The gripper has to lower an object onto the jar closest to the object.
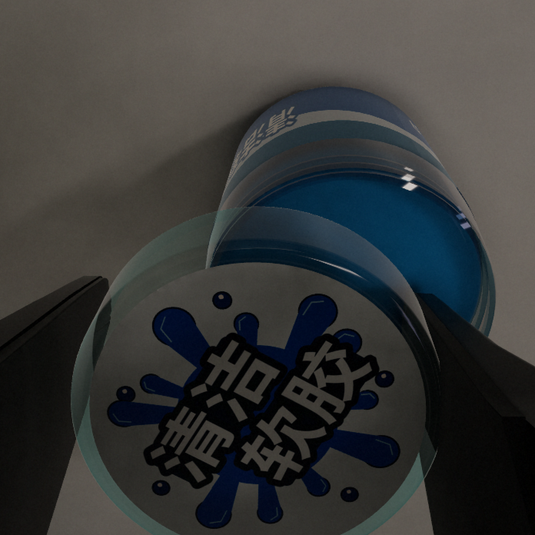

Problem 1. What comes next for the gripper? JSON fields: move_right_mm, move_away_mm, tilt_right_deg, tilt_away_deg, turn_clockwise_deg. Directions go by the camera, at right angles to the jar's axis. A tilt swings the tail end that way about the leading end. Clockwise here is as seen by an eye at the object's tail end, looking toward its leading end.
{"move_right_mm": 18.3, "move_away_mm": -2.1, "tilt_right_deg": -1, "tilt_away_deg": 3, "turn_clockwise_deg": 0}
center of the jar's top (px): (349, 309)
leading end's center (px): (261, 364)
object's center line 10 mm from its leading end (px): (259, 396)
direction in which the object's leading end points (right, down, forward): [0.01, -0.26, 0.97]
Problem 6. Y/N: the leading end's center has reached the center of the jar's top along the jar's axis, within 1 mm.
no
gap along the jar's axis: 0.015 m
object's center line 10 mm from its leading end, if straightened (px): (258, 398)
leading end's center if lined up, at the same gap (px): (355, 353)
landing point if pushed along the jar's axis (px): (264, 319)
